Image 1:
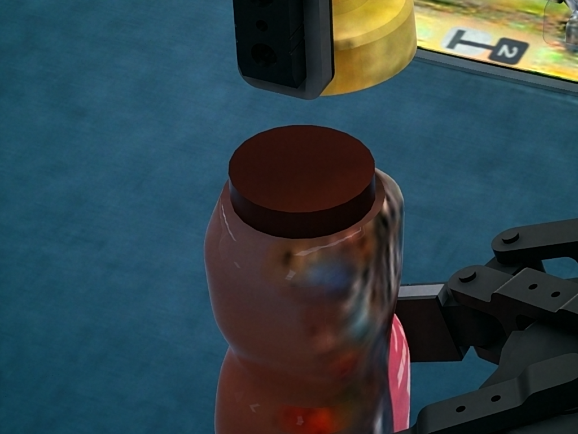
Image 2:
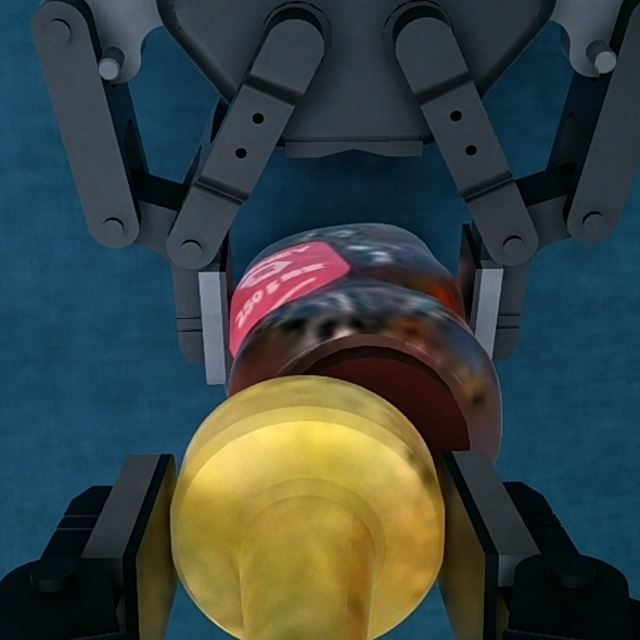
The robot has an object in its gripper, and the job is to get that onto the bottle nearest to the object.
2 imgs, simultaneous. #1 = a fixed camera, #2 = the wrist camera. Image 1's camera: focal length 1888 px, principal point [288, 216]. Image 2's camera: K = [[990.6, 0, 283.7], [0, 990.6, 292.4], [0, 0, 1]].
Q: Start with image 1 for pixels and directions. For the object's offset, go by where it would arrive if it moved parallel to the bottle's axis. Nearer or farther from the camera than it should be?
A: farther
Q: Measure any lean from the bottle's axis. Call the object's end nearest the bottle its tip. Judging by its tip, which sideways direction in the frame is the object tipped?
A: Right
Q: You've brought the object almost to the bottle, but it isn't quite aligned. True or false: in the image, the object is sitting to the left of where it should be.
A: False
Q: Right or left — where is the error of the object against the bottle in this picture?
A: Right
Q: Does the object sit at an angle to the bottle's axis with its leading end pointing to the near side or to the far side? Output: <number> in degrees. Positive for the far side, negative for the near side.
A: -3
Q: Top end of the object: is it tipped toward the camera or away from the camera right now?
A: away
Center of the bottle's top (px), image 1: [301, 166]
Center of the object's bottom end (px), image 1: [331, 52]
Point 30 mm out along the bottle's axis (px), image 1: [296, 66]
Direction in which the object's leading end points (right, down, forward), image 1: [0.09, 0.81, 0.59]
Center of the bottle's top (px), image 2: [372, 451]
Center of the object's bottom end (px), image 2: [306, 494]
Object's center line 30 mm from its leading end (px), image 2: [307, 599]
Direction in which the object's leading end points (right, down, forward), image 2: [0.02, -0.26, 0.96]
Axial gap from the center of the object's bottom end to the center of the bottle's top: 26.8 mm
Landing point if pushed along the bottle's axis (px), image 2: [303, 437]
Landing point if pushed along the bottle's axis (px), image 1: [334, 140]
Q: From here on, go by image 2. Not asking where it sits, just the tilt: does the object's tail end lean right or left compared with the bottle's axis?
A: Left
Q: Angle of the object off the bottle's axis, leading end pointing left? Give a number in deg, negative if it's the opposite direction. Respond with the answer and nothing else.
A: -2
